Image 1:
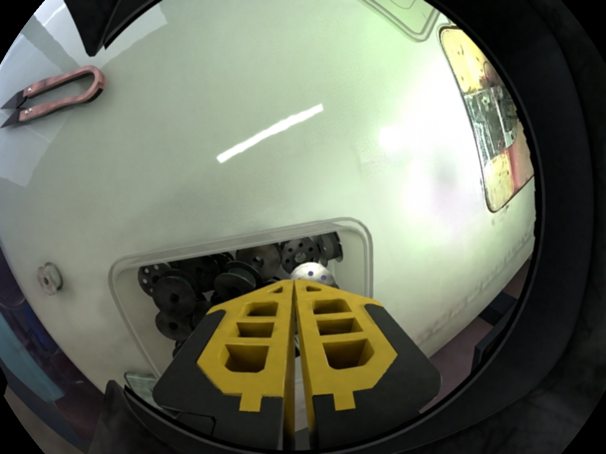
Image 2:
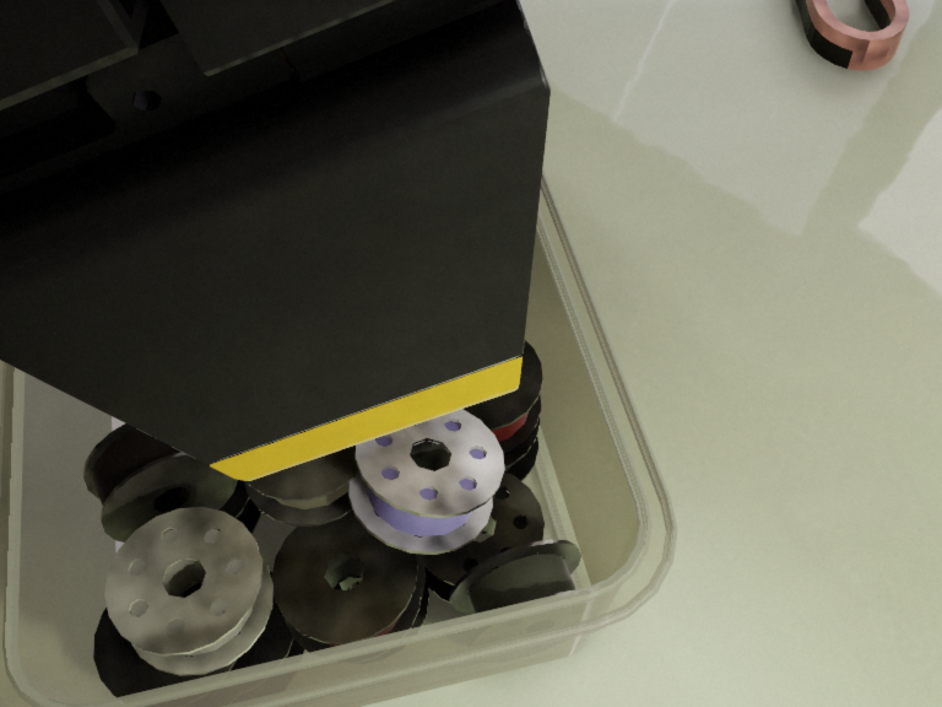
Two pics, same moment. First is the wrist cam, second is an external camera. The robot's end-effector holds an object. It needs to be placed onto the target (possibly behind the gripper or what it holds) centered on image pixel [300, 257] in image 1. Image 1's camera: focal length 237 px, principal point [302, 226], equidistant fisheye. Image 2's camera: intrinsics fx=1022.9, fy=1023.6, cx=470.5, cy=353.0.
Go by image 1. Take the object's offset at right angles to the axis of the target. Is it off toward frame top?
No

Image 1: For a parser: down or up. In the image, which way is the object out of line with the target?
down

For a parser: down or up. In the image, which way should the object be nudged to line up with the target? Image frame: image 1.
up

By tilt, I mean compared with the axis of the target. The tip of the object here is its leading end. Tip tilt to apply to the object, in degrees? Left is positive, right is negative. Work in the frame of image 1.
+10°

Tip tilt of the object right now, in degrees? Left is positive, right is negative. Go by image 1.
-10°

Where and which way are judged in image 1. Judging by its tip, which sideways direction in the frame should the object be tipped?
Left

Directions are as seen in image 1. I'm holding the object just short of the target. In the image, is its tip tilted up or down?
Down

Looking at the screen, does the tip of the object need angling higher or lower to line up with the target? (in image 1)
Higher

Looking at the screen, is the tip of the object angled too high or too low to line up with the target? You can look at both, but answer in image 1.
Too low

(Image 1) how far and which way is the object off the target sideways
1.3 mm right

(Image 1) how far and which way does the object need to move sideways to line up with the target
1.3 mm left

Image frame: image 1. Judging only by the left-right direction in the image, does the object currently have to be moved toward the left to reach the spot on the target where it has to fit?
Yes
